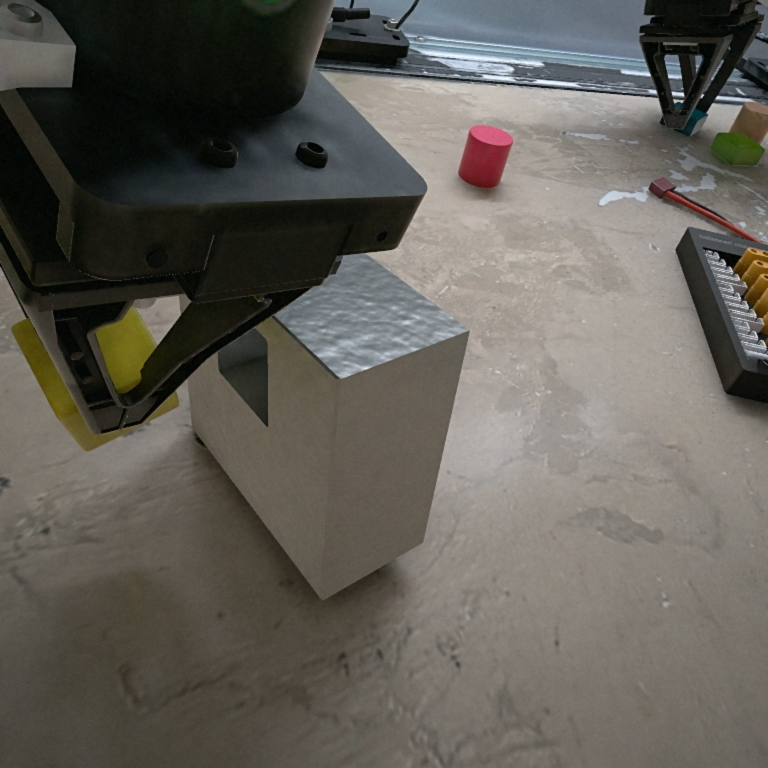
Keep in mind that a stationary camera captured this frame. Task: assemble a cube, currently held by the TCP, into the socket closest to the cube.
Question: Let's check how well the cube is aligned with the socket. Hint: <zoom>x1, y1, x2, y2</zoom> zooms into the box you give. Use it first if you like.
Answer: <zoom>10, 120, 350, 460</zoom>
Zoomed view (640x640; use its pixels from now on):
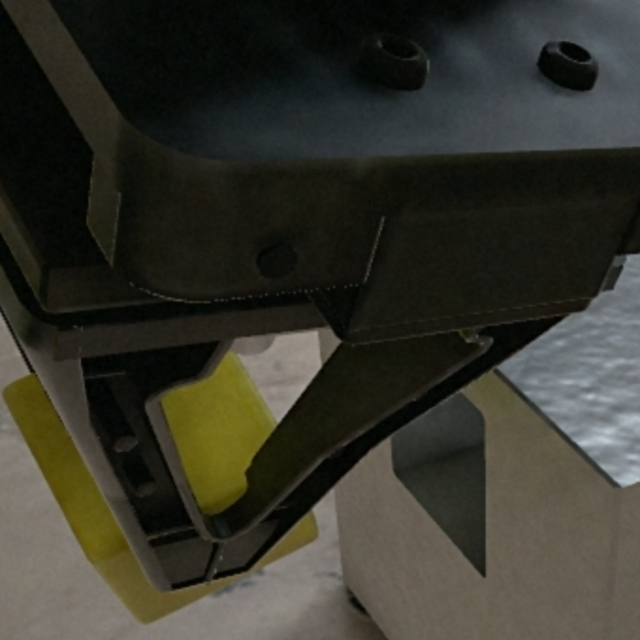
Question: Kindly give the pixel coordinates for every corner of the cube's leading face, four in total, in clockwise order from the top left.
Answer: [204, 297], [301, 462], [323, 539], [238, 393]
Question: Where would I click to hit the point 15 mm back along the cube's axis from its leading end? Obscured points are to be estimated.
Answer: [171, 468]
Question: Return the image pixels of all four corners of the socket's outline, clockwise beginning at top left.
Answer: [382, 312], [485, 415], [486, 581], [392, 472]
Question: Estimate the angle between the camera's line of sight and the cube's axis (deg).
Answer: 85.1°
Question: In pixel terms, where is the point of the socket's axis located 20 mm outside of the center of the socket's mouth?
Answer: [311, 486]
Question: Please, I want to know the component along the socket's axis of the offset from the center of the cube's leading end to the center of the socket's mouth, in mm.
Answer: 20 mm
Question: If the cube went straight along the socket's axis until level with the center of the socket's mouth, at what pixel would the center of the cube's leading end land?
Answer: [390, 388]
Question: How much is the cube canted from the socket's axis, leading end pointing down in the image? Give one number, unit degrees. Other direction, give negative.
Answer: -8.3
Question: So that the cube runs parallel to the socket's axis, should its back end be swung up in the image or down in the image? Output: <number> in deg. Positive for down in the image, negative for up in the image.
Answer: -8.3
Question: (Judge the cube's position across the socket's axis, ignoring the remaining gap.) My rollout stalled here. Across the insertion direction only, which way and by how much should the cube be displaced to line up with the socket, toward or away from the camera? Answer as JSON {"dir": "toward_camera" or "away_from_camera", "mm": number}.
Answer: {"dir": "toward_camera", "mm": 10}
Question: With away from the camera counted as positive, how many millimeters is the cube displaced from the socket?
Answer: 10 mm
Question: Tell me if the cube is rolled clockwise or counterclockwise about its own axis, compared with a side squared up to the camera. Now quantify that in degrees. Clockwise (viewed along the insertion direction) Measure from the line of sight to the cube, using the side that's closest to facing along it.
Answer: Counterclockwise, 26.8°
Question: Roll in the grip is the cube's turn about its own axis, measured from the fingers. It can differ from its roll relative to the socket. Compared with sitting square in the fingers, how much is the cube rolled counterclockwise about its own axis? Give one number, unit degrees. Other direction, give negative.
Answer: -9.8
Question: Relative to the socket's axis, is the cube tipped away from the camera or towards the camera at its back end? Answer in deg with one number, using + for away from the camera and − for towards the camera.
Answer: 10.0
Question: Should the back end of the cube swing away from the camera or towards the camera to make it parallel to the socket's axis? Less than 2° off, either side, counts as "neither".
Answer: Towards
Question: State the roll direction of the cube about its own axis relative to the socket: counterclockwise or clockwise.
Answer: Clockwise
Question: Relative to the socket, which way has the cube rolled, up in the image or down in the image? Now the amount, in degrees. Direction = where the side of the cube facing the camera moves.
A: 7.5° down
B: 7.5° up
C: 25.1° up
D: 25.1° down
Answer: D
